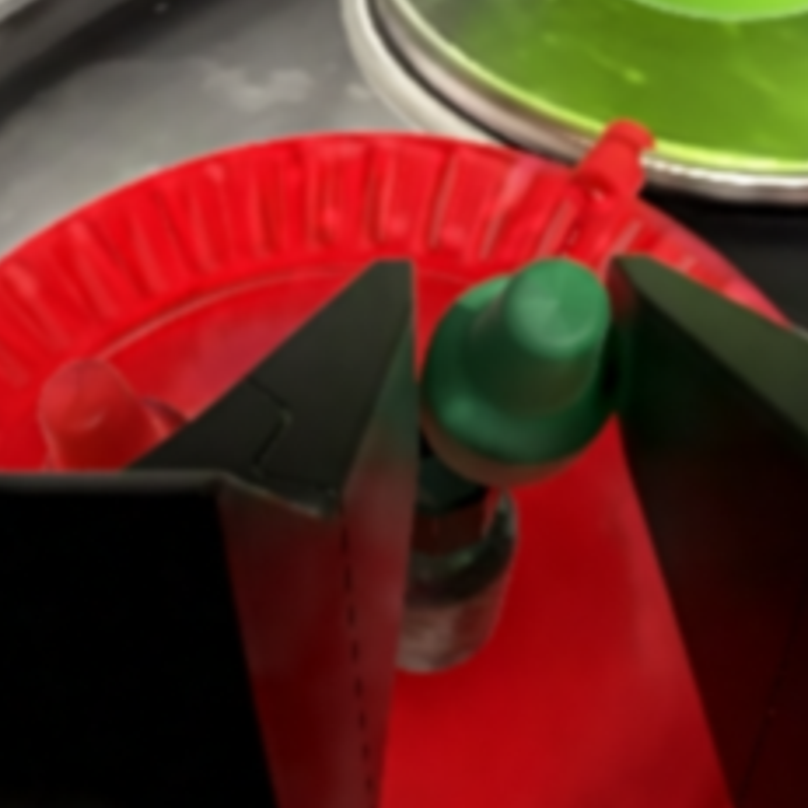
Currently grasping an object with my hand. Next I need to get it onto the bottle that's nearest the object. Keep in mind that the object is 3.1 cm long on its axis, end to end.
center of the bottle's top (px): (434, 456)
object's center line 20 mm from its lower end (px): (527, 340)
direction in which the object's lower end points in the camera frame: [-0.05, 0.34, 0.94]
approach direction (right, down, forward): [-0.02, 0.61, 0.80]
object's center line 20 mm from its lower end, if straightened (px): (520, 282)
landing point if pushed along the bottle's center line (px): (505, 449)
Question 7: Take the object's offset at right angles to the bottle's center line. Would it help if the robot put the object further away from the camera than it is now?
No
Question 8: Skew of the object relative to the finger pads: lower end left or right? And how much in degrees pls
0°
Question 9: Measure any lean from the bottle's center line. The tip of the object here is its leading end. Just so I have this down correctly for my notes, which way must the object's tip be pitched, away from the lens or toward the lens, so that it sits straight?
Toward
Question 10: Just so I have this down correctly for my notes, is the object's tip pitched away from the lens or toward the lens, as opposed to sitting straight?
Away
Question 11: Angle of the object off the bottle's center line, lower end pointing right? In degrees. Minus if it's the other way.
-2
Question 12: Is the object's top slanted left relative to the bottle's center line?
no
